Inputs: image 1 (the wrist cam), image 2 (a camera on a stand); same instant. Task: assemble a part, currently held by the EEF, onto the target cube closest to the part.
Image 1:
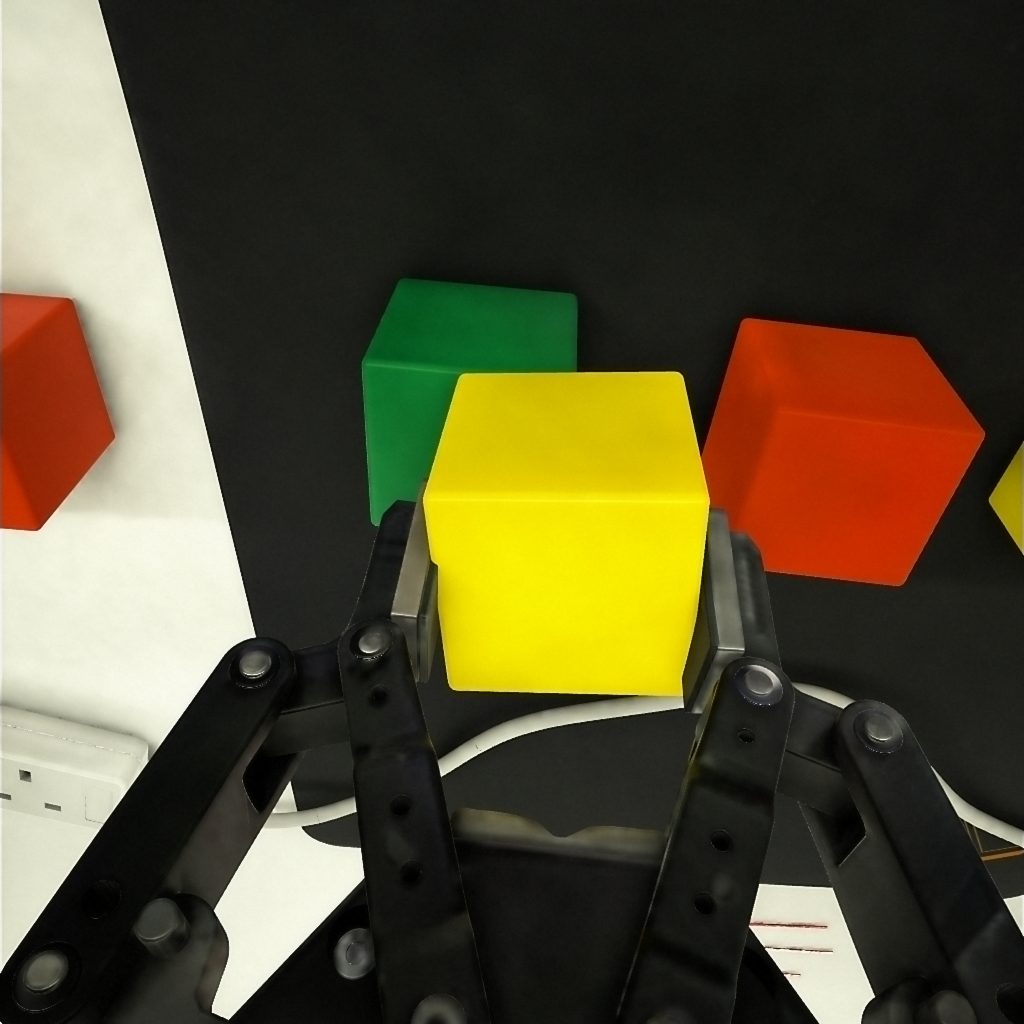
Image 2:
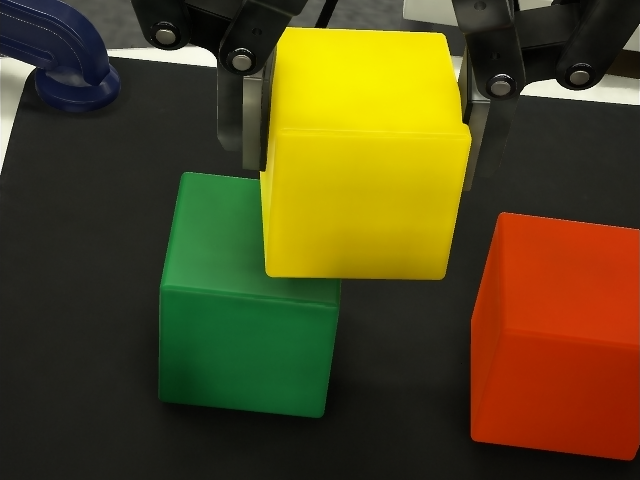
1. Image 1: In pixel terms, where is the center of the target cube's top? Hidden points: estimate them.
(465, 460)
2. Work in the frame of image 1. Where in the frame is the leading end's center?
(570, 465)
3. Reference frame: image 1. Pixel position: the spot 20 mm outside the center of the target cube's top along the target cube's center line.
(455, 511)
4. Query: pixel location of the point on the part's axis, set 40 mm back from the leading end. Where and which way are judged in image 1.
(567, 572)
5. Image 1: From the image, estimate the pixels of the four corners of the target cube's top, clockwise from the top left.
(359, 361), (577, 380), (555, 545), (369, 528)
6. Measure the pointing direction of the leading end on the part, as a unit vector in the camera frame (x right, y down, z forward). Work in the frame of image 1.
[0.08, -0.58, 0.81]
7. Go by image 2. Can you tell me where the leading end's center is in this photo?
(348, 222)
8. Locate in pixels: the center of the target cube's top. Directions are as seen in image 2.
(257, 235)
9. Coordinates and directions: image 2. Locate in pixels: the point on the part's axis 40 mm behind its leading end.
(362, 108)
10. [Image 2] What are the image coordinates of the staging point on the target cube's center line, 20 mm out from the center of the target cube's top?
(261, 183)
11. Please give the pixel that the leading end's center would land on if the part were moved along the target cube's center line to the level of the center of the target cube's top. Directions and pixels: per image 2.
(346, 233)
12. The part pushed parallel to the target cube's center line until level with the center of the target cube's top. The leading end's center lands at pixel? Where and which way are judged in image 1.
(570, 454)
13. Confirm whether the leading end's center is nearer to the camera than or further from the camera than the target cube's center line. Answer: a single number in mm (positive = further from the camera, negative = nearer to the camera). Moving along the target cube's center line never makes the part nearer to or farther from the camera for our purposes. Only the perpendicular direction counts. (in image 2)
5
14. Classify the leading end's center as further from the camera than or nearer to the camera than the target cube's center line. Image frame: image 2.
further
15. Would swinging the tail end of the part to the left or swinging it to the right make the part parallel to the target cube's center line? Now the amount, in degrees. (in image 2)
right, 0.9 degrees
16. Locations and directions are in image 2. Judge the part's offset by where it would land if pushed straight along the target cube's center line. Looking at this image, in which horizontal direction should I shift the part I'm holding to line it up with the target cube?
To the left.
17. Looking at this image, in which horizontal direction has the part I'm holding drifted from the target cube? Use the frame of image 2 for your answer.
To the right.
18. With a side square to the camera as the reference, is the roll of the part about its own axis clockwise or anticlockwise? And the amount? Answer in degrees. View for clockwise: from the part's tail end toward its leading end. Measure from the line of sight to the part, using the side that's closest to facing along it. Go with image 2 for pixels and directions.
anticlockwise, 9.6 degrees
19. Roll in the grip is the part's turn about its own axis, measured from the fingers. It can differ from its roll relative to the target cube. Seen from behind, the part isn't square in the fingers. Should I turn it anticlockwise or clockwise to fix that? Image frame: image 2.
clockwise
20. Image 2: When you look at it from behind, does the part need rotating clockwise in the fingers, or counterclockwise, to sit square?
clockwise
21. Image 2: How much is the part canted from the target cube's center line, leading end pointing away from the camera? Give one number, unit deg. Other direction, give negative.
-3.0
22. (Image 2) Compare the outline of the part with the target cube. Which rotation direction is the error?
Counterclockwise
